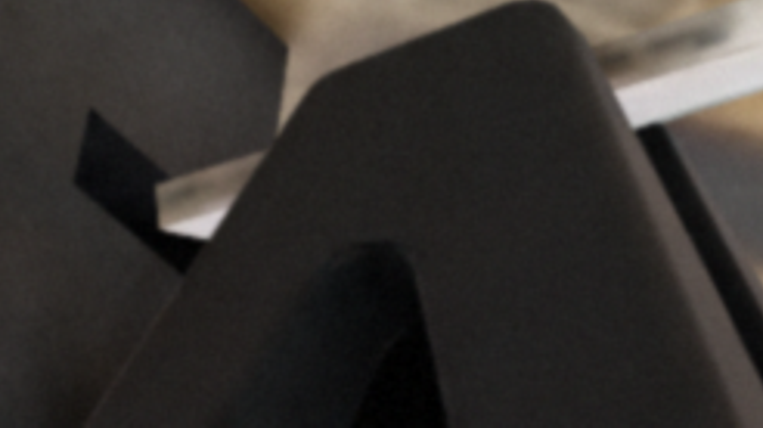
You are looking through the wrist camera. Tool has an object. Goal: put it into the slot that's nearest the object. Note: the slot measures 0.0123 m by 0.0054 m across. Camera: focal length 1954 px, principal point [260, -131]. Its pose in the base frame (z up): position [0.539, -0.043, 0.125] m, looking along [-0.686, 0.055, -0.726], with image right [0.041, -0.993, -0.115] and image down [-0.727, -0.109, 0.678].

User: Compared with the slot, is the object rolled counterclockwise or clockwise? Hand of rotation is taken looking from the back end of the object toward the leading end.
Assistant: counterclockwise

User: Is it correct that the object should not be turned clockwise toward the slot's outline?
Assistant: No

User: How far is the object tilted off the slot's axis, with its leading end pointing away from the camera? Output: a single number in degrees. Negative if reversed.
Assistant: 0.8

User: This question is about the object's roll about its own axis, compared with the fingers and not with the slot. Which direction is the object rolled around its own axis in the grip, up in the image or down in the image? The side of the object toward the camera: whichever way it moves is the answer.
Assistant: down

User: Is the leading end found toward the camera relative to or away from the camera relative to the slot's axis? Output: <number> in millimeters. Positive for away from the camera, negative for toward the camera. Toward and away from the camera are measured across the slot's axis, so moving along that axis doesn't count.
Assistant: -1.3

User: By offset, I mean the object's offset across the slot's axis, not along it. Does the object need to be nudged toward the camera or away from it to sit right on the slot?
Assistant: Away from it

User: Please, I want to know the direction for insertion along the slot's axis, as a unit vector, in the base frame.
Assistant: [-0.64, 0.77, 0.00]

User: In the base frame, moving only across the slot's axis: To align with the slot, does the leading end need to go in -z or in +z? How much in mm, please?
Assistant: -z, 2.3 mm

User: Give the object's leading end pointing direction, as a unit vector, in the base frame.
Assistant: [-0.62, 0.78, -0.04]

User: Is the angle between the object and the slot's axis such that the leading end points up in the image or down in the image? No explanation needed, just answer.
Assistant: up

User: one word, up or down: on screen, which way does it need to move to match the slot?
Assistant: up

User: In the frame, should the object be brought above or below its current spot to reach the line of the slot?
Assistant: Above

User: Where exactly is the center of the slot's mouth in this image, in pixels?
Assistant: [151, 204]

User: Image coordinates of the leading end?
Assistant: [211, 220]

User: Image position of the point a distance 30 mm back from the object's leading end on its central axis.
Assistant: [709, 58]

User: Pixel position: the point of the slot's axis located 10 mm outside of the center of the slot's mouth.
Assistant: [292, 149]

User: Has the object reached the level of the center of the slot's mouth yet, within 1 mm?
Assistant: no

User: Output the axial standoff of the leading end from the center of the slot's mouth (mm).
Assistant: 4.3 mm

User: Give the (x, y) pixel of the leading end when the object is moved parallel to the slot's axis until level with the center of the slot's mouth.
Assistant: [150, 242]
